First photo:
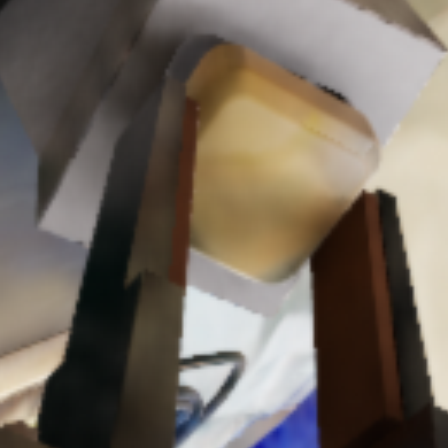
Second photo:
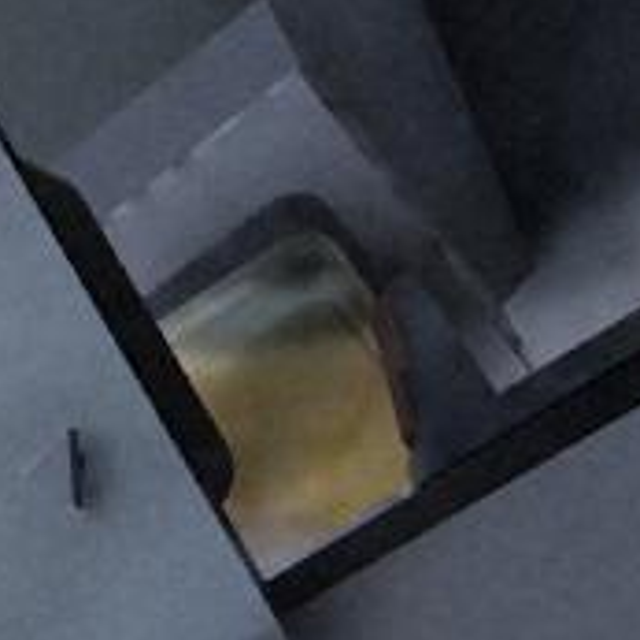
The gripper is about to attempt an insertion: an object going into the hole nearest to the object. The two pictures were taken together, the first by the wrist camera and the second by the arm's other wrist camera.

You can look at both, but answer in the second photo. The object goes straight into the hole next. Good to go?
No. Swing the object's back end 3 degrees further from the camera, pivoting on its leading end. Turn it 4 degrees anticlockwise, as seen from its back end. Move the object 1 mm to the right and 2 mm nearer to the camera. Then guide it straight in.

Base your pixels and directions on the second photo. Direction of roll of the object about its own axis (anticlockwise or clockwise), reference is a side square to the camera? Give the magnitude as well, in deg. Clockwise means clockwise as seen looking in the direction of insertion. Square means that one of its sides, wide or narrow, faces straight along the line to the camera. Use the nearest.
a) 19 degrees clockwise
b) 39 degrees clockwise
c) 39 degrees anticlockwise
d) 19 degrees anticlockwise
d
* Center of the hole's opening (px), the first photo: (232, 150)
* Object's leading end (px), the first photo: (248, 154)
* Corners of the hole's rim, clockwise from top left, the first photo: (191, 23), (368, 106), (268, 263), (98, 193)
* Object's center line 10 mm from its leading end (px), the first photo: (255, 183)
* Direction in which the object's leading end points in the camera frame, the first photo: [-0.06, -0.50, 0.87]
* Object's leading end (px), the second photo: (274, 385)
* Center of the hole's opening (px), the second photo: (272, 355)
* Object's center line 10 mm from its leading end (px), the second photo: (285, 425)
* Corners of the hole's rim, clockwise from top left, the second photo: (80, 344), (303, 175), (457, 365), (244, 511)
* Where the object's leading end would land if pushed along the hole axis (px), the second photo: (270, 371)
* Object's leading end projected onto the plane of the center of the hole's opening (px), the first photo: (245, 145)
